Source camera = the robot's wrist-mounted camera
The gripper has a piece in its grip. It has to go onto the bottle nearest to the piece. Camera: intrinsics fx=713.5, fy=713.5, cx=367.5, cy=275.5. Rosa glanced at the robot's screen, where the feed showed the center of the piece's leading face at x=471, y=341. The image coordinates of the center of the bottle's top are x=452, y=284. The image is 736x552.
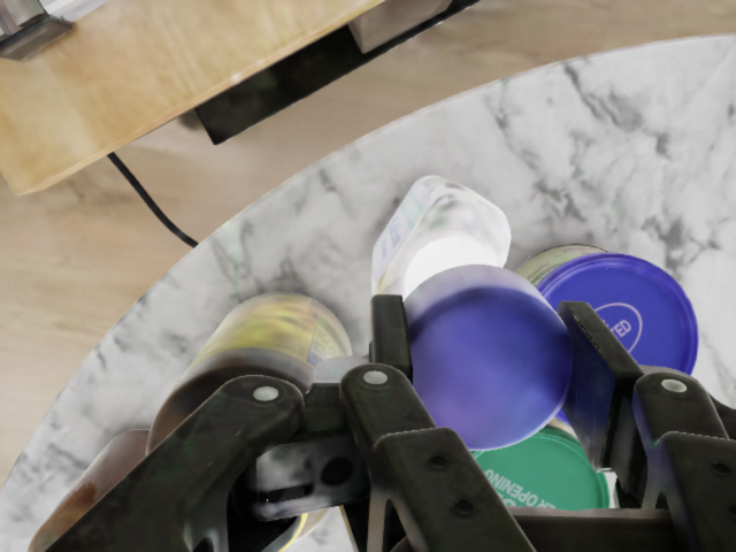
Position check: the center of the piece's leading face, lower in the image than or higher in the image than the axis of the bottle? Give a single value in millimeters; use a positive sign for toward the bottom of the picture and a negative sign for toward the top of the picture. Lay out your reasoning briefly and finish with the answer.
Leading end at x=471, y=341, bottle at x=452, y=284
Gap along the axis ≈ 94.4 mm
Pushed straight on, it lands at x=434, y=266
Its miss has a component of 18.9 px toward the top of the picture
Scale that way ≈ 2.65 px/mm
Offset = 18.9 / 2.65 = 7.1 mm
So: -7.1
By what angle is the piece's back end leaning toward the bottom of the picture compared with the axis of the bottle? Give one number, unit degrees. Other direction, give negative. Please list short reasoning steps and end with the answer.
Leading end at x=471, y=341
10 mm back along its center line: x=479, y=359
If it were straight, that would be at x=477, y=355
The difference has a component of 4.7 px toward the bottom of the picture
At about 4.23 px/mm, that's 4.7 / 4.23 = 1.1 mm
Its back end leans asin(1.1 / 10) = 6° that way, so its leading end points toward the top of the picture
So: 6
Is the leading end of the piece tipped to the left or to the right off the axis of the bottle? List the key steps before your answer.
Leading end at x=471, y=341
10 mm back along its center line: x=479, y=359
If it were straight, that would be at x=477, y=355
The difference has a component of 1.9 px to the right
At about 4.42 px/mm, that's 1.9 / 4.42 = 0.4 mm
Its back end leans asin(0.4 / 10) = 2° that way, so its leading end points to the left
So: left
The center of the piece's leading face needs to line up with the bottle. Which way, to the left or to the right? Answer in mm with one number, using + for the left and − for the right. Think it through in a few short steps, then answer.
Leading end at x=471, y=341, bottle at x=452, y=284
Gap along the axis ≈ 94.4 mm
Pushed straight on, it lands at x=434, y=266
Its miss has a component of 18.5 px to the left
Scale that way ≈ 2.7 px/mm
Offset = 18.5 / 2.7 = 6.9 mm
So: -6.9
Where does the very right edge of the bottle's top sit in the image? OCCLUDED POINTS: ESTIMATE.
x=501, y=284
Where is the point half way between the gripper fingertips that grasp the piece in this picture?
x=473, y=332
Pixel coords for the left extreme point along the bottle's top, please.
x=403, y=284
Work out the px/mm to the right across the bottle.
2.7
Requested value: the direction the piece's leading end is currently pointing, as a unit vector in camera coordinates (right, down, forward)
[-0.05, -0.31, 0.95]
